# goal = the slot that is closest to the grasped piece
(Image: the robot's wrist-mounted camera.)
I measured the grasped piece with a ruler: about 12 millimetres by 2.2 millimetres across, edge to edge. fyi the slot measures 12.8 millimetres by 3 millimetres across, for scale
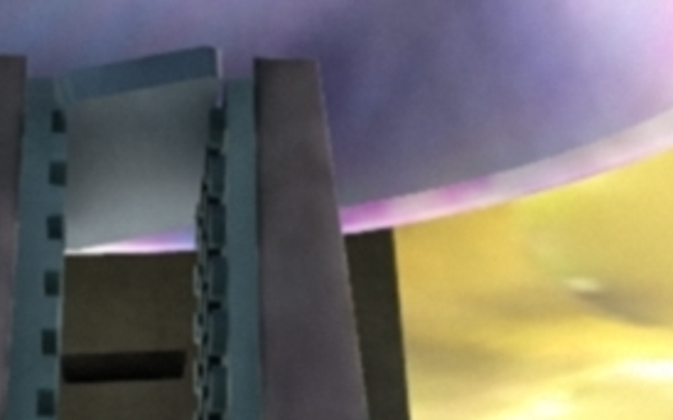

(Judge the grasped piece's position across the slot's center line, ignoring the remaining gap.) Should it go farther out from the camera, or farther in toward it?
Farther in toward the camera, 3.2 mm.
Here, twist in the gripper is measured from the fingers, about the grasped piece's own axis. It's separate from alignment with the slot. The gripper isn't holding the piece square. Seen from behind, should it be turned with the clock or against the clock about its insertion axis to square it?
It should be turned with the clock.
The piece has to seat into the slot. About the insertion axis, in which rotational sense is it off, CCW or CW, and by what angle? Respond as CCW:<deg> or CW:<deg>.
CCW:11
